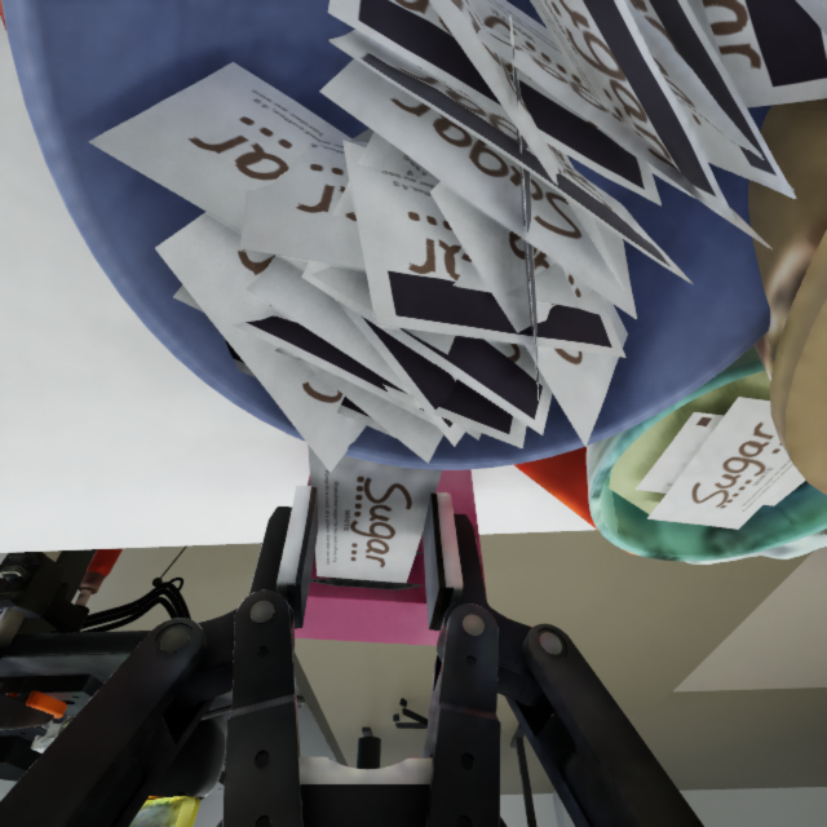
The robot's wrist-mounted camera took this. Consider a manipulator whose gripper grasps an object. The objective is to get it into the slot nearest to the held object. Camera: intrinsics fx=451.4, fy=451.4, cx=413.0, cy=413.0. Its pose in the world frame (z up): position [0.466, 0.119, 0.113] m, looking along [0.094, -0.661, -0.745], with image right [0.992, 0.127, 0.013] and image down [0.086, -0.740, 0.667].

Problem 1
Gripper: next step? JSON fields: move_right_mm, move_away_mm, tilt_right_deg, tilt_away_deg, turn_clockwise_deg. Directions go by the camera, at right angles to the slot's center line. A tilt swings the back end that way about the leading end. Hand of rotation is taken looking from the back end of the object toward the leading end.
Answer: {"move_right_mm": 0.6, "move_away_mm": -0.3, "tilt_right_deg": -1, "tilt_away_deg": -8, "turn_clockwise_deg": 0}

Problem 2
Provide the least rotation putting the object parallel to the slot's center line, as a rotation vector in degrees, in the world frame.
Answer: [8, 0, 1]

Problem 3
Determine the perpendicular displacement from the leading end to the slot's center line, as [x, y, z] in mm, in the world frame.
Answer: [0.5, 0.0, 0.3]

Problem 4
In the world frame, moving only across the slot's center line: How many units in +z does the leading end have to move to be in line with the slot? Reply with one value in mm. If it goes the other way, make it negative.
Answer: 0.3

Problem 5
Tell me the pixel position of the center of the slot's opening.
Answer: [363, 583]

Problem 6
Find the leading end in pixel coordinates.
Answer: [362, 579]

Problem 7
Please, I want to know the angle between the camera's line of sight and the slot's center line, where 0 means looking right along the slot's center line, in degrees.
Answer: 27 degrees

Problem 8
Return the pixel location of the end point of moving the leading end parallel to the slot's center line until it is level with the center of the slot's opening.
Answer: [361, 582]
